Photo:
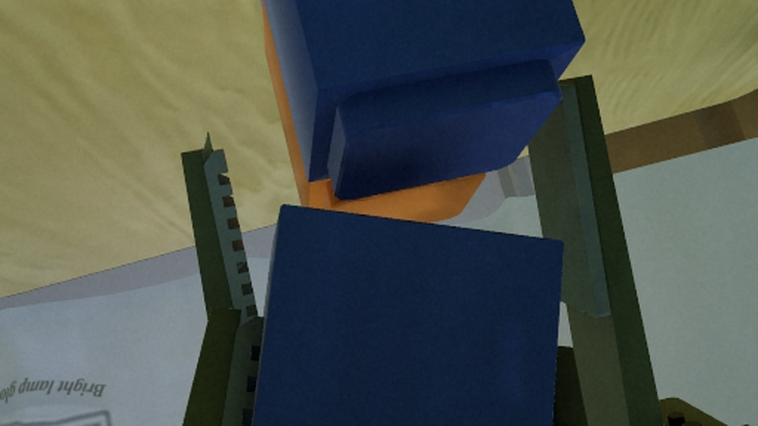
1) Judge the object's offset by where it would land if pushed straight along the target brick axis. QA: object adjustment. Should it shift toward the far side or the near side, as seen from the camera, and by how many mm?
Near side, 1.4 mm
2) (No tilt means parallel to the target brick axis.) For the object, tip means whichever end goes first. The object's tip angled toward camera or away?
toward
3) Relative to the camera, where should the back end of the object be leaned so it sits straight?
Toward the camera
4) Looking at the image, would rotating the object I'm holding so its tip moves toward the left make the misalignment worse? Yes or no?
No
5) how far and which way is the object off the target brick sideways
8.0 mm left
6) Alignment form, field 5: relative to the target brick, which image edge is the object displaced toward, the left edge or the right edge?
Left edge
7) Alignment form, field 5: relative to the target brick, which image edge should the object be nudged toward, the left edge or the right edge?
Right edge
